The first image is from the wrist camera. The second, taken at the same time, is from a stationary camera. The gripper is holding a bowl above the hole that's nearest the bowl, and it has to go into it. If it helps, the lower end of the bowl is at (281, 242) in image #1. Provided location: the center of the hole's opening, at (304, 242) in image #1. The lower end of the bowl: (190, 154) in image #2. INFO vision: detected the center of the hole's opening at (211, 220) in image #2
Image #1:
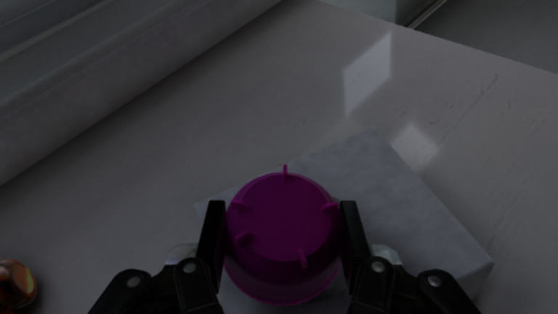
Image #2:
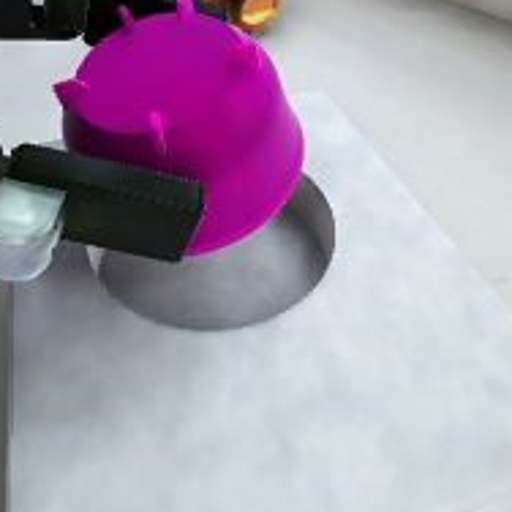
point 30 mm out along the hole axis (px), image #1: (296, 210)
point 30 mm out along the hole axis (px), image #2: (208, 128)
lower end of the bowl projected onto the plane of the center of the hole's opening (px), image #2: (192, 192)
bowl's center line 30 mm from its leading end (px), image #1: (284, 216)
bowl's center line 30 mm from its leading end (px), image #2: (159, 71)

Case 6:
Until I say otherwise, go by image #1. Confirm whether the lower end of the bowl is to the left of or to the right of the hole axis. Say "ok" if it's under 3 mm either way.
left

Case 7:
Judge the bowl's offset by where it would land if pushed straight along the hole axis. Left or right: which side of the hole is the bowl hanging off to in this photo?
left

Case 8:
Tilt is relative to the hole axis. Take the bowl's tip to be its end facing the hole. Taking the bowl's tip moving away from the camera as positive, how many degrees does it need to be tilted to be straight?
-12°
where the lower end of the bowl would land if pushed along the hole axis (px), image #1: (286, 255)
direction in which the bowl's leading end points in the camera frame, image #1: [-0.03, 0.54, 0.84]

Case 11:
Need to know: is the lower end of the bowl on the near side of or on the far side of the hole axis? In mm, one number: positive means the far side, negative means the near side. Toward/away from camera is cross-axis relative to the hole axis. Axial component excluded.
-3.9

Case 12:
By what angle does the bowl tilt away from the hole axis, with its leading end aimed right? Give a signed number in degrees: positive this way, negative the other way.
-9

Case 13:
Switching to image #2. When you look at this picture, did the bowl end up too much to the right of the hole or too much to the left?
left

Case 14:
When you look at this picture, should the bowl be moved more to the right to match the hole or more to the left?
right
